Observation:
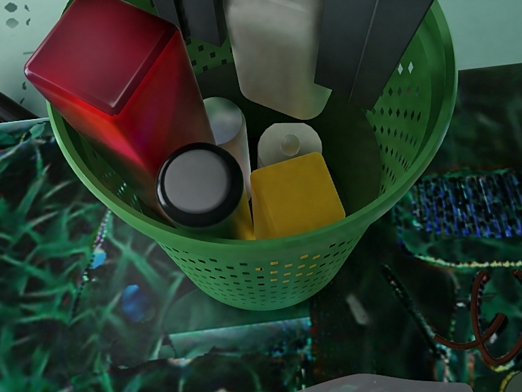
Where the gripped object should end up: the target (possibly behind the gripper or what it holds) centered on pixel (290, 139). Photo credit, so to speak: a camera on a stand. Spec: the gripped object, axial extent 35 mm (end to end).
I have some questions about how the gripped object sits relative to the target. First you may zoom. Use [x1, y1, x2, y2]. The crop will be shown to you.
[160, 0, 400, 240]
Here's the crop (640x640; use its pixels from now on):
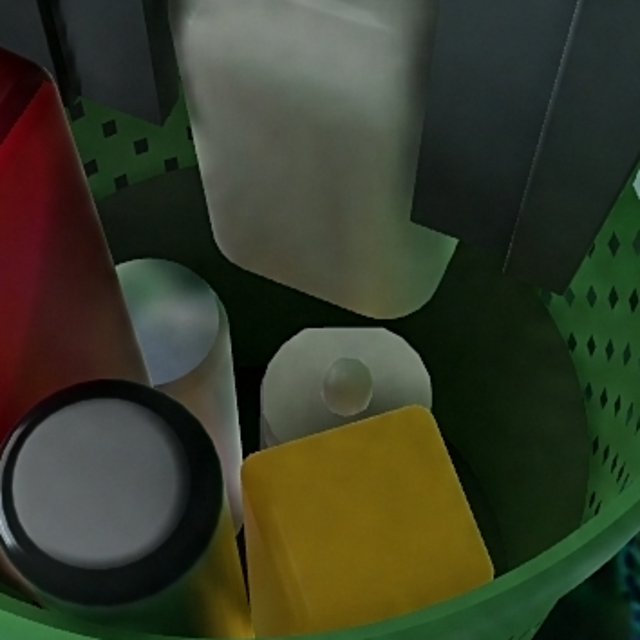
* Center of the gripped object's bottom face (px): (347, 199)
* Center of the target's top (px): (348, 371)
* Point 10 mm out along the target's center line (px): (351, 330)
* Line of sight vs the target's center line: 27°
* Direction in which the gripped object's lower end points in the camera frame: [0.06, 0.28, 0.96]
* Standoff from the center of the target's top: 36.5 mm
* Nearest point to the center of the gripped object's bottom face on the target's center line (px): (362, 188)
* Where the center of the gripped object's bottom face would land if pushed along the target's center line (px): (337, 381)
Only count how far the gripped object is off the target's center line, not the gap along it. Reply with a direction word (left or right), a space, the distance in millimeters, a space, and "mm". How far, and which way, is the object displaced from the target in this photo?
left 1.2 mm
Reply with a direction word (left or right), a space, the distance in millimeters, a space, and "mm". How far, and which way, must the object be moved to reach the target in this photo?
right 1.2 mm
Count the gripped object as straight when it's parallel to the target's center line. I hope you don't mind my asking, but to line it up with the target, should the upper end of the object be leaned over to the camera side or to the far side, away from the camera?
Far side
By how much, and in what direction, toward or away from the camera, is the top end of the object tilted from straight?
4° toward the camera
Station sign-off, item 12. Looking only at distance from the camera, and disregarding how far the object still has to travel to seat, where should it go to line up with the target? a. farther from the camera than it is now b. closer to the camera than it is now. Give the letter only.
a
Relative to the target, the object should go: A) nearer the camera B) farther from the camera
B
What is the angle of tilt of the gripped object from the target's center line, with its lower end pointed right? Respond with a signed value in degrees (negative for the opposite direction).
2
